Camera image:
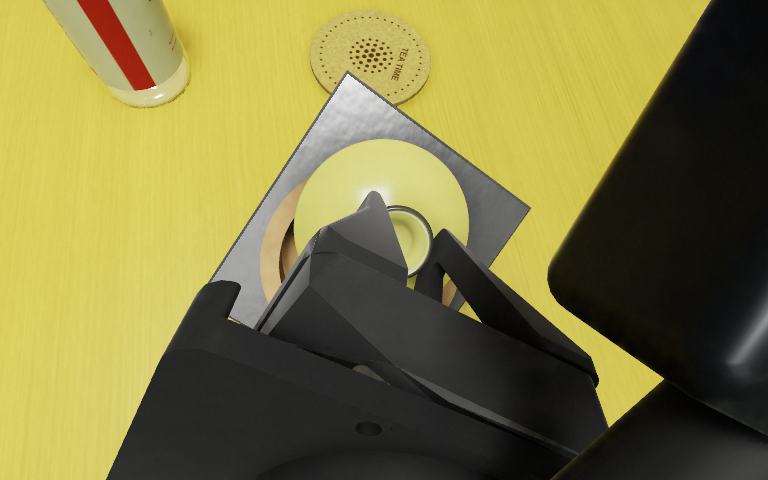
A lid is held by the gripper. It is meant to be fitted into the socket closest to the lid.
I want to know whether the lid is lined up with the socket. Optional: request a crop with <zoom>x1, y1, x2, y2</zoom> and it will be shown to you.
<zoom>200, 0, 630, 430</zoom>
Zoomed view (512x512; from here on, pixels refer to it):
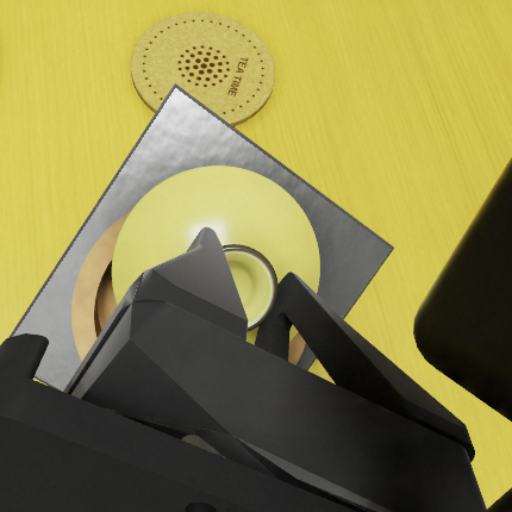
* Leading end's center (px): (218, 272)
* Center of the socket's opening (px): (195, 315)
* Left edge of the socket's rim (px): (94, 319)
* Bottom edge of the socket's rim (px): (196, 408)
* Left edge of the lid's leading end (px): (111, 275)
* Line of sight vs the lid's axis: 13°
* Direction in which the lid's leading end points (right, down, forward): [-0.15, -0.19, 0.97]
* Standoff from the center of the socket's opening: 13 mm
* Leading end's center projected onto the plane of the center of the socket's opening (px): (213, 267)
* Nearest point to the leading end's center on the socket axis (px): (199, 323)
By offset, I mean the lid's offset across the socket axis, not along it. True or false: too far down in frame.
False
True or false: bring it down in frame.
True
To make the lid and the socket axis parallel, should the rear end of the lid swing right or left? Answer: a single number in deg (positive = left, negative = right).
0
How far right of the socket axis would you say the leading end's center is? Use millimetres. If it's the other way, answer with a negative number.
7
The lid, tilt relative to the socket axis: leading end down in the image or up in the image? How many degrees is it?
0°
